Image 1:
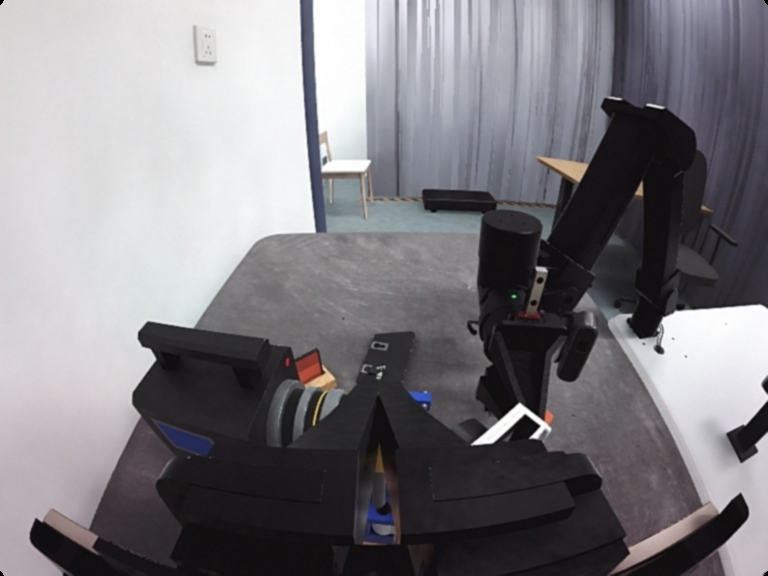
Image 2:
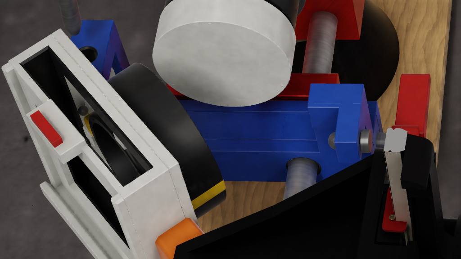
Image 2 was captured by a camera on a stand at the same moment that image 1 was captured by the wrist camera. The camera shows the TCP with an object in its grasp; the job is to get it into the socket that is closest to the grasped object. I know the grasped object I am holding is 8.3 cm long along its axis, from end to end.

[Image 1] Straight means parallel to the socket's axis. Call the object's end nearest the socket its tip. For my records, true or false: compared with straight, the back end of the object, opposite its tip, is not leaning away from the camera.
False

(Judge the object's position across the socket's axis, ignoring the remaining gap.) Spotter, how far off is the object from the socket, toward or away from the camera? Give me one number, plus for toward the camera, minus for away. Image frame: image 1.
+1.7 mm

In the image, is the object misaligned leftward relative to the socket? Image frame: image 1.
Yes

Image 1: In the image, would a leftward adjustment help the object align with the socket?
No
